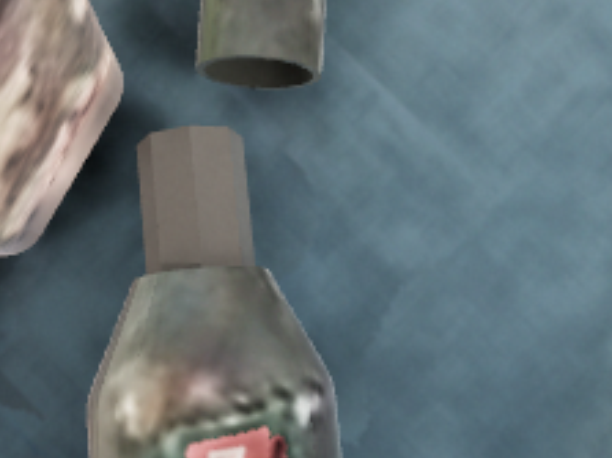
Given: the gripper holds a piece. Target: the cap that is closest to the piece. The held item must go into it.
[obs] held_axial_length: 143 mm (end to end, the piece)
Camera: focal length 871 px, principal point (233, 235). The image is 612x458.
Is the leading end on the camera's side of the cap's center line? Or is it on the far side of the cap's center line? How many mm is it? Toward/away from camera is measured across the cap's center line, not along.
Can't tell exactly from this view: somewhere between 6 mm to the camera's side and 4 mm to the far side. I'd look again from closer, or from another side.
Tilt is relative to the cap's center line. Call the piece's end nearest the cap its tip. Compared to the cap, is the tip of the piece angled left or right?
Left.
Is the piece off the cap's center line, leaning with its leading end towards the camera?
No
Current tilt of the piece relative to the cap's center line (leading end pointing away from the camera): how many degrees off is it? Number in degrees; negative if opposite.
5.2
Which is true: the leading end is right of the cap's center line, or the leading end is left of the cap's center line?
Left
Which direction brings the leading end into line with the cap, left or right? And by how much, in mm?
14 mm right
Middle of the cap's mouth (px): (258, 73)
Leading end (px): (189, 140)
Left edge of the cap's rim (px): (203, 69)
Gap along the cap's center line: 16 mm
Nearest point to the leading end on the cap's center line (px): (253, 148)
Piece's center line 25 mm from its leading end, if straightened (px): (181, 258)
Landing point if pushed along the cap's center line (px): (195, 65)
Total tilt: 10.1°
